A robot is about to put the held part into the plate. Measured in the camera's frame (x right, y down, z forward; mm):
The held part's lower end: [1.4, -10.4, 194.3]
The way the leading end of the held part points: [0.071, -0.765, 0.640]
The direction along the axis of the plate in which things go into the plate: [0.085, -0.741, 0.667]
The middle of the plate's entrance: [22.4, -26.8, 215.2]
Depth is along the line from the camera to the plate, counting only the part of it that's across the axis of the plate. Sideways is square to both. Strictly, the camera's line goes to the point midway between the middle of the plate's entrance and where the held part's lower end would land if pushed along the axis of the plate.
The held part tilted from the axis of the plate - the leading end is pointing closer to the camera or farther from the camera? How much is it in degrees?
2° closer
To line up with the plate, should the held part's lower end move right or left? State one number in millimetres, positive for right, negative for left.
19
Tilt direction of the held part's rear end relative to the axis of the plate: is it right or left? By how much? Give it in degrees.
1° right
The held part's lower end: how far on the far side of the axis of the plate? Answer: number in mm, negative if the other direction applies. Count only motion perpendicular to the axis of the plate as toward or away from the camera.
-4
